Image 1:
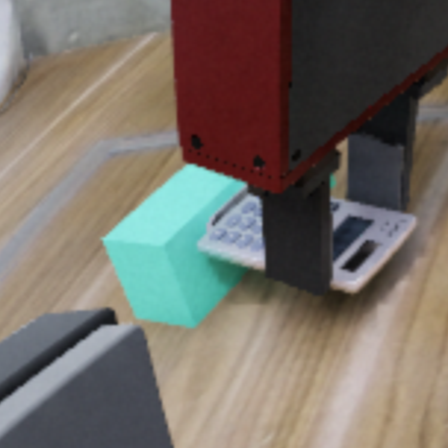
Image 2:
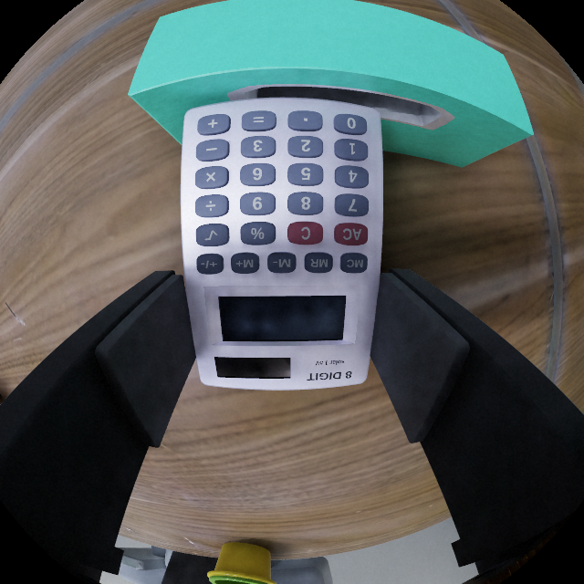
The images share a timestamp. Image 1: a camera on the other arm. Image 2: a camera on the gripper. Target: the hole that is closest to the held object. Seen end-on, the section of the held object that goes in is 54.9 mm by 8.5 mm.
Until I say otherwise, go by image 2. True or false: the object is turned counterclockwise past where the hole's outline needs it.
False
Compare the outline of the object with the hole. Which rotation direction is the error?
Clockwise
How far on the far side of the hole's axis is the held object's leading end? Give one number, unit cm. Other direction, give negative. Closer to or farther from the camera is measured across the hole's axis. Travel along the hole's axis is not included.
-0.3
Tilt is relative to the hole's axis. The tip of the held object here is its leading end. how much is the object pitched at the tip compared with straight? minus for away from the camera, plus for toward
+8°
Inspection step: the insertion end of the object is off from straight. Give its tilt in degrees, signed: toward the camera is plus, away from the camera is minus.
8°
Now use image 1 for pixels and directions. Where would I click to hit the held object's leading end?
(229, 217)
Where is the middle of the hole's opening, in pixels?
(250, 196)
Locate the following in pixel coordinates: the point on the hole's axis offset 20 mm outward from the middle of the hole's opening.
(282, 199)
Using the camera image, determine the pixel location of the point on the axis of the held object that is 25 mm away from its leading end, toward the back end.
(272, 227)
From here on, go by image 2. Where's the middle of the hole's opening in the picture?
(348, 102)
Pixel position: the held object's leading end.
(282, 101)
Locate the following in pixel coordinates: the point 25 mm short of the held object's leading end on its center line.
(281, 182)
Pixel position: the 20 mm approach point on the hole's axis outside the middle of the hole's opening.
(352, 160)
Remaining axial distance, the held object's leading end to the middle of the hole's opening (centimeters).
0.2 cm
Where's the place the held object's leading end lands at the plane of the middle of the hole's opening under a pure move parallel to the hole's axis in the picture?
(282, 97)
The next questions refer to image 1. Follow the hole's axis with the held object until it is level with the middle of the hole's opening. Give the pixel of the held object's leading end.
(226, 217)
